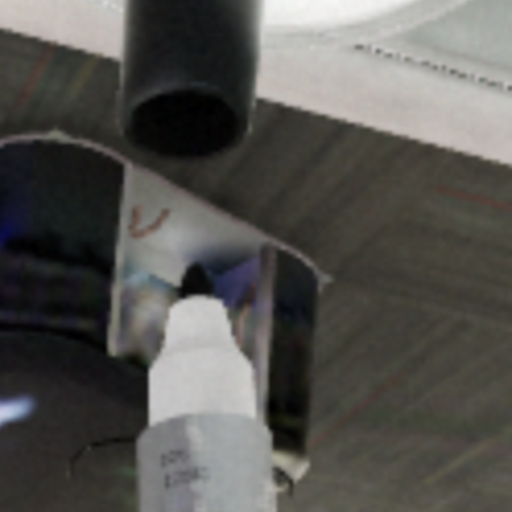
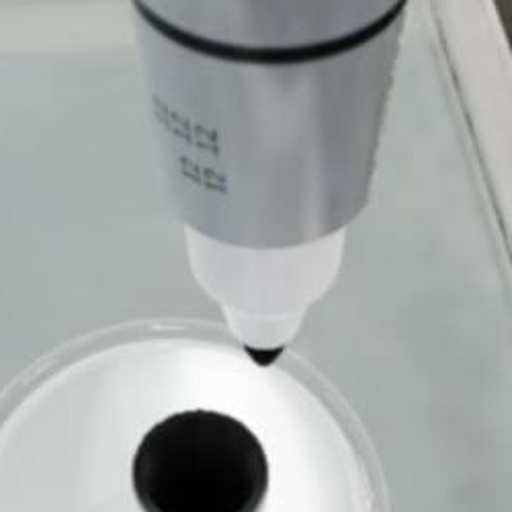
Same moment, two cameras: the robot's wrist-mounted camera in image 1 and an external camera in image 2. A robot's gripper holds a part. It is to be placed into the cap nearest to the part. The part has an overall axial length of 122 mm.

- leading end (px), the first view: [194, 264]
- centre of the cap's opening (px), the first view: [184, 125]
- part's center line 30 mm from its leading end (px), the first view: [206, 485]
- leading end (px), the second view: [263, 361]
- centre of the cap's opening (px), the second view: [200, 470]
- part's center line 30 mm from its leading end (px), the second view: [267, 89]
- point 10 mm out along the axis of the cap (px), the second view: [199, 435]
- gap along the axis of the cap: 14.1 mm
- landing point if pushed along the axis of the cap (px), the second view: [255, 419]
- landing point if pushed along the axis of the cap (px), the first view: [202, 168]

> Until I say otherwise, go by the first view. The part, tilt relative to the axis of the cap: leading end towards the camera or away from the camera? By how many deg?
0 degrees

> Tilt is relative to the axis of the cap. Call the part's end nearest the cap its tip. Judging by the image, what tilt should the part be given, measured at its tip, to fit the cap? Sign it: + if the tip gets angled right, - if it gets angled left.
7°

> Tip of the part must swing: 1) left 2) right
2

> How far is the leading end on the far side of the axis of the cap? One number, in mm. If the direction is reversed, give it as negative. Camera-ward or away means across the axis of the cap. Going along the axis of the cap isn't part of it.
+8.8

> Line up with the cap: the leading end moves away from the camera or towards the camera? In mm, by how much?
towards, 8.8 mm
